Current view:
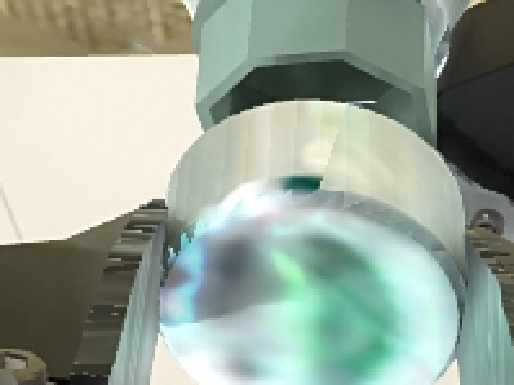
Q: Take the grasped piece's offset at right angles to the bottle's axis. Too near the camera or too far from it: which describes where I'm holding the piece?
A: Too far from it.
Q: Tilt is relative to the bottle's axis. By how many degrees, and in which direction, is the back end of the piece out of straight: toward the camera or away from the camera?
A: 13°, toward the camera
